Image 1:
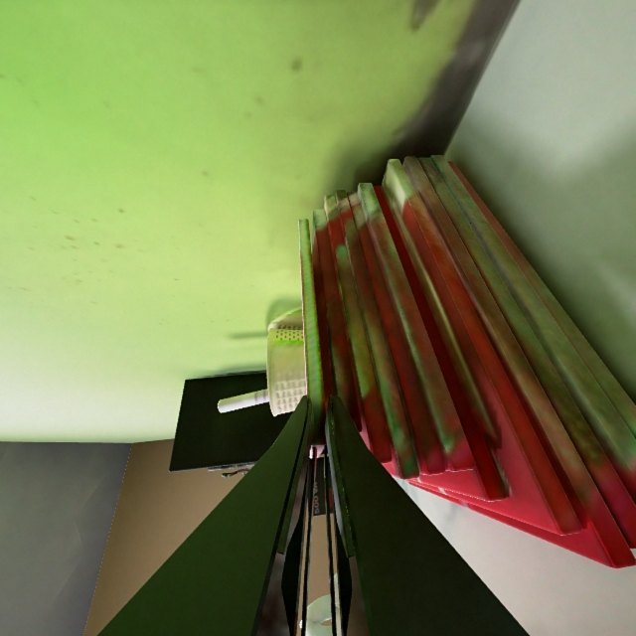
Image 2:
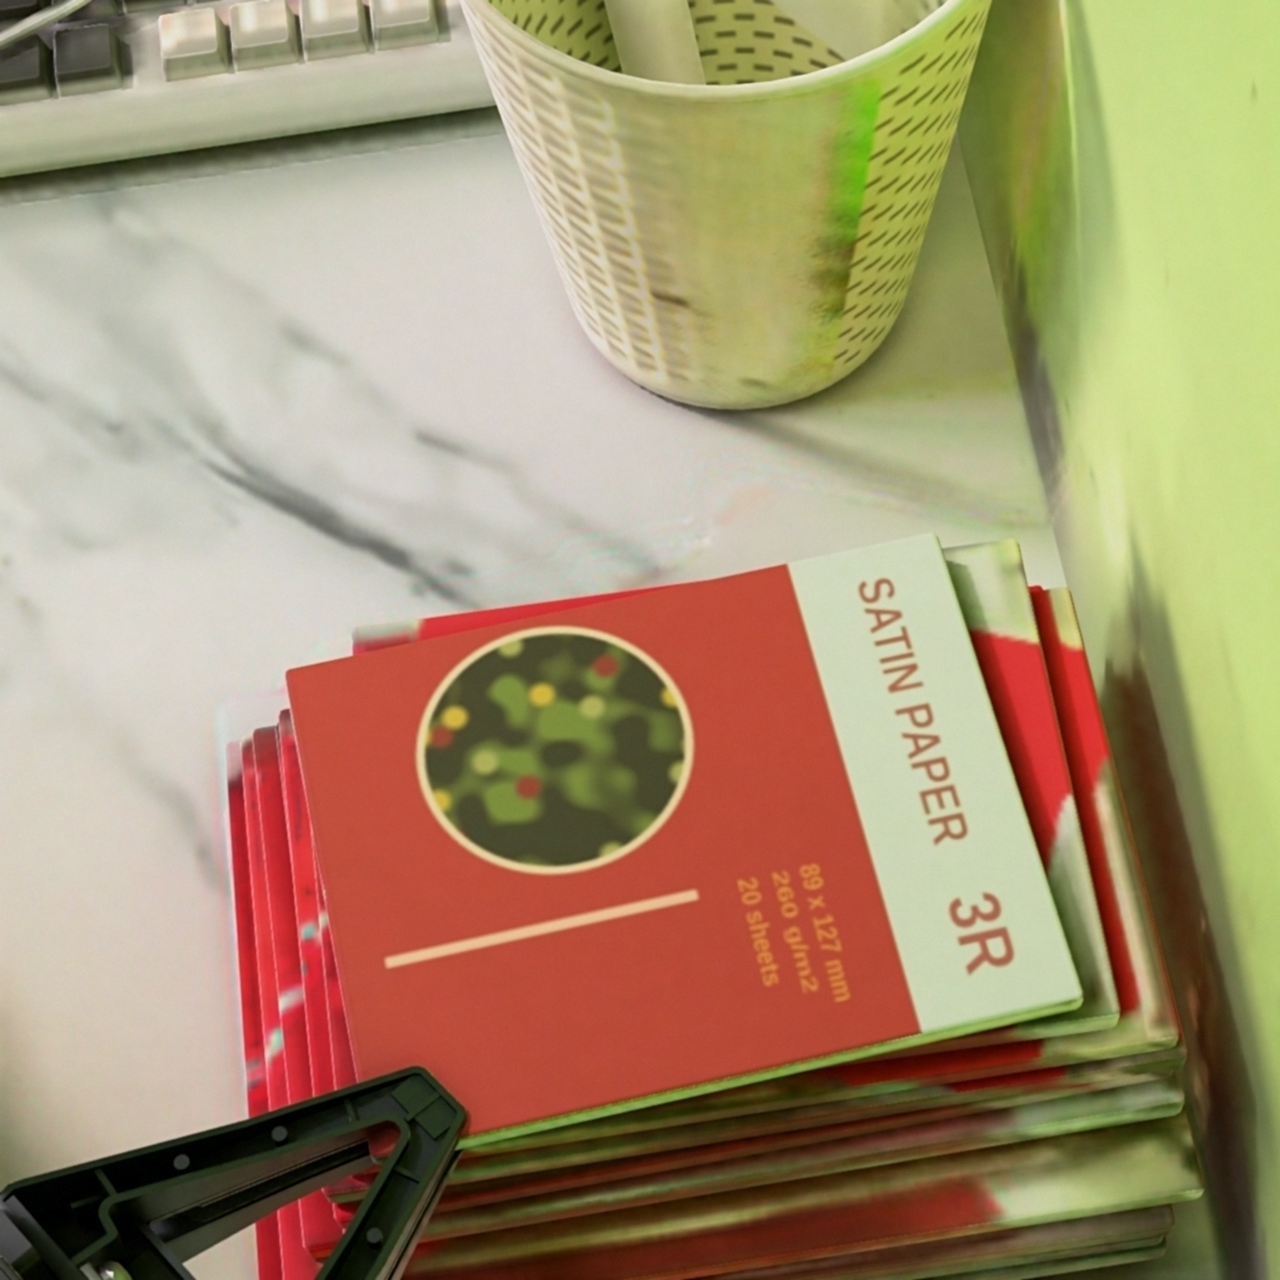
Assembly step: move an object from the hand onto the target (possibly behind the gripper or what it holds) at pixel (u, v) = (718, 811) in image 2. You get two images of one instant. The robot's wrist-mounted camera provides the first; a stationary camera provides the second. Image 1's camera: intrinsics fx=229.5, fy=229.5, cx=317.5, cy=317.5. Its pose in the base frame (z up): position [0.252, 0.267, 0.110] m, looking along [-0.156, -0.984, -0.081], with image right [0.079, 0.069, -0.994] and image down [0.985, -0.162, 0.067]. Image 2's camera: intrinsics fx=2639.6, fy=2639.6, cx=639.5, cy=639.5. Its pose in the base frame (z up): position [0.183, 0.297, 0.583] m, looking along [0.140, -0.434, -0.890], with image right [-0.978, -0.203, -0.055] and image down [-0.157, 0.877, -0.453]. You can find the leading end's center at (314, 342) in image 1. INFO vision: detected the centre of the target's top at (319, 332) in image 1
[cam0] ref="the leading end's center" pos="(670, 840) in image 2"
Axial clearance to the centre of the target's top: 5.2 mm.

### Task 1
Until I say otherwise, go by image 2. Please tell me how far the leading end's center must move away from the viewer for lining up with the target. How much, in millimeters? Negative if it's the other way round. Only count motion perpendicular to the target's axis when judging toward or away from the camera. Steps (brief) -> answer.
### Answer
Image 2: leading end at (670, 840), target at (718, 811)
Image 1: leading end at (314, 342), target at (319, 332)
Let g be the gap along the axis, d the offset away from image 2's camera, and s the offset to the right in image 2
s ≈ -10.1 mm
In image 2 it looks -5.1 mm out along the axis: 0.4 g + 0.92 d + 0.02 s = -5.1
In image 1 it looks 4.3 mm out along the axis: 1.0 g + 0.08 d + 0.03 s = 4.3
Solving: g = 5.2 mm, d = -7.6 mm
=> 7.6
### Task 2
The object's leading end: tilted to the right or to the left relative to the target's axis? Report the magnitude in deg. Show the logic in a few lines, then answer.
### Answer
Leading end at (670, 840)
10 mm back along its center line: (669, 820)
If it were straight, that would be at (668, 820)
The difference has a component of 1.2 px to the right
At about 5.15 px/mm, that's 1.2 / 5.15 = 0.2 mm
Its rear end leans asin(0.2 / 10) = 1° that way, so its leading end points to the left
=> left, 1°
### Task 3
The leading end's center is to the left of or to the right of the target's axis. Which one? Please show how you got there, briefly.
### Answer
Leading end at (670, 840), target at (718, 811)
Gap along the axis ≈ 5.2 mm
Pushed straight on, it lands at (671, 850)
Its miss has a component of 50.4 px to the left
Scale that way ≈ 5.0 px/mm
Offset = 50.4 / 5.0 = 10.1 mm
=> left
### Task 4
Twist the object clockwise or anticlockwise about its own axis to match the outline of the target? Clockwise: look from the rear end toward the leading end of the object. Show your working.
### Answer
Across its leading end, its midline runs from (329, 915) to (1005, 767)
Matched to the target, that would run from (325, 884) to (1013, 797)
So it's rolled about 6° anticlockwise
=> clockwise
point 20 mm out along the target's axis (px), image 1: (293, 334)
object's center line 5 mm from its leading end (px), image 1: (306, 342)
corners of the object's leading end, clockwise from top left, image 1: (308, 217), (329, 444), (319, 457), (308, 307)
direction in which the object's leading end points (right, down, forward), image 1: [1.00, -0.05, 0.07]
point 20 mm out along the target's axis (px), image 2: (715, 770)
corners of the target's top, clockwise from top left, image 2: (348, 624), (1018, 533), (1124, 1015), (388, 1116)
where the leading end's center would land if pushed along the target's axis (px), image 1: (321, 341)
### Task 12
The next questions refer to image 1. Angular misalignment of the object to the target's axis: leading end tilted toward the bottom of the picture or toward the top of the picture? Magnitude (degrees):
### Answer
down, 1°
